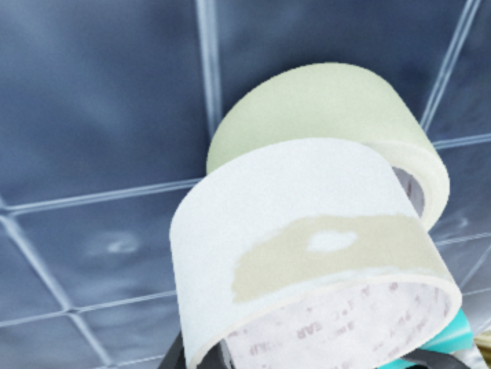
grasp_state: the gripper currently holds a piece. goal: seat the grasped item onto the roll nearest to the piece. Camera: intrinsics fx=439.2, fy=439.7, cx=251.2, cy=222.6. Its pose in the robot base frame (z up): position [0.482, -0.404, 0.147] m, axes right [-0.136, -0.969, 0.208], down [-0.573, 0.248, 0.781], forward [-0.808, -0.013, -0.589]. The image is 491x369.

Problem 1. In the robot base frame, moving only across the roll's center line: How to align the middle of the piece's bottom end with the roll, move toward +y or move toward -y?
-y

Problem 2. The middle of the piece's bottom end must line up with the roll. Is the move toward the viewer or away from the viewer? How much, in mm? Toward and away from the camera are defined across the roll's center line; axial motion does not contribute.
away, 25.1 mm

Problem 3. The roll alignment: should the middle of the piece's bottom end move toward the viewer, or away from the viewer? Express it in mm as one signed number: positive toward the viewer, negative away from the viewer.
-25.1

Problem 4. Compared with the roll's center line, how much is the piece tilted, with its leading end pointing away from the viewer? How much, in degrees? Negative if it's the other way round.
-1

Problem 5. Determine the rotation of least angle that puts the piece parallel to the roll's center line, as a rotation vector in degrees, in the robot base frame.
[0, 1, 0]

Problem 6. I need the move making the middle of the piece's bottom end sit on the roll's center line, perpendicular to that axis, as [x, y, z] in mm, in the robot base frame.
[-21.5, -22.3, 0.0]
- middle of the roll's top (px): [337, 230]
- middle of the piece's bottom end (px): [285, 224]
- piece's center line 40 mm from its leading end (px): [317, 322]
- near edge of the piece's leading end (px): [251, 150]
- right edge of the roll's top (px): [452, 189]
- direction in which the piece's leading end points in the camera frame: [-0.21, -0.79, 0.58]
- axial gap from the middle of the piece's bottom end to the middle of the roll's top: 5.1 mm
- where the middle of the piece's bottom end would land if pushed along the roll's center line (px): [281, 213]
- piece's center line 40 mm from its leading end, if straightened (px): [316, 322]
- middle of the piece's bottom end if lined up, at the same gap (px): [341, 240]
